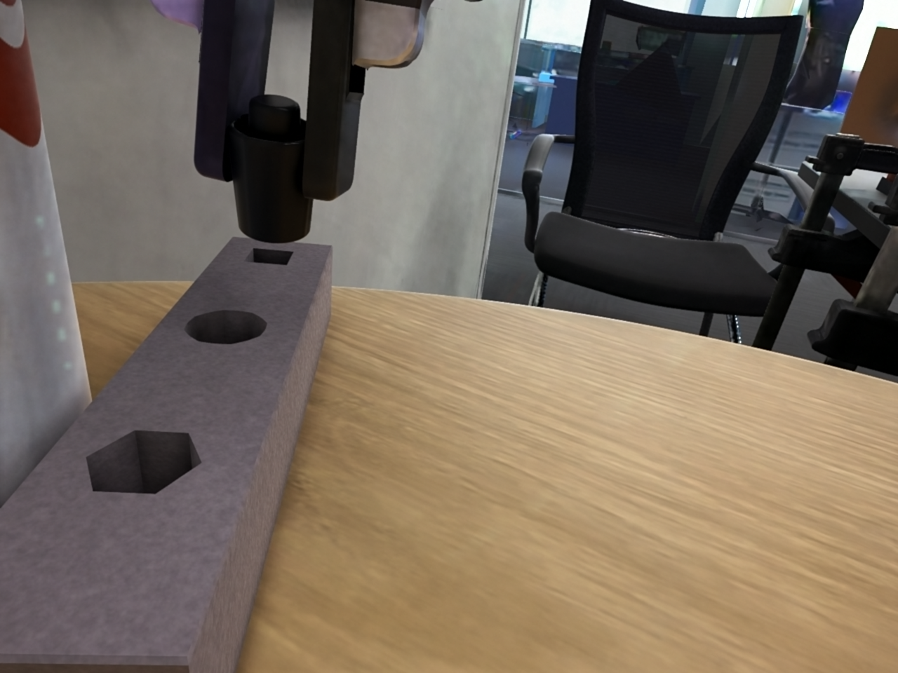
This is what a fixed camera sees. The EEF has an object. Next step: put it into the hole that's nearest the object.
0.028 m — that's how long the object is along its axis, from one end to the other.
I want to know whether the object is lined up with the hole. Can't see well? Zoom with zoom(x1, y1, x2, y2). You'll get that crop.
zoom(100, 90, 510, 500)
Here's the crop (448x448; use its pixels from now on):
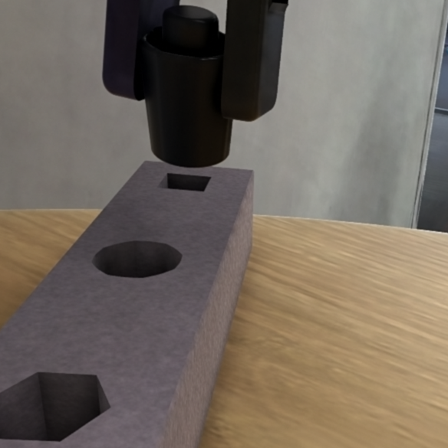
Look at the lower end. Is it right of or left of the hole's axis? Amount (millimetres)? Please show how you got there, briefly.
Lower end at (190, 150), hole at (138, 258)
Gap along the axis ≈ 24.7 mm
Pushed straight in, it lands at (192, 257)
Its miss has a component of 54.5 px right
Scale that way ≈ 4.77 px/mm
Offset = 54.5 / 4.77 = 11.4 mm
Answer: right, 11.4 mm
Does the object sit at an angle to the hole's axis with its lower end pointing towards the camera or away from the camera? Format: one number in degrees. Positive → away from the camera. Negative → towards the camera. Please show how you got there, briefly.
If it were straight, the object would be seen about 73° from end-on
It's seen about 62° from end-on
Its tail end leans 73 - 62 = 11° towards the camera, so its lower end points away from the camera
Answer: 11
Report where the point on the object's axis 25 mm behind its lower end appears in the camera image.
(190, 28)
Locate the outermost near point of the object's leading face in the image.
(192, 169)
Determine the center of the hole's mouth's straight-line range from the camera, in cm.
15.2 cm
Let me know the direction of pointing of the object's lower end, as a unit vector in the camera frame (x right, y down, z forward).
[-0.17, 0.79, 0.59]
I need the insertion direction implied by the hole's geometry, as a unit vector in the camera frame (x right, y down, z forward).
[-0.11, 0.89, 0.44]
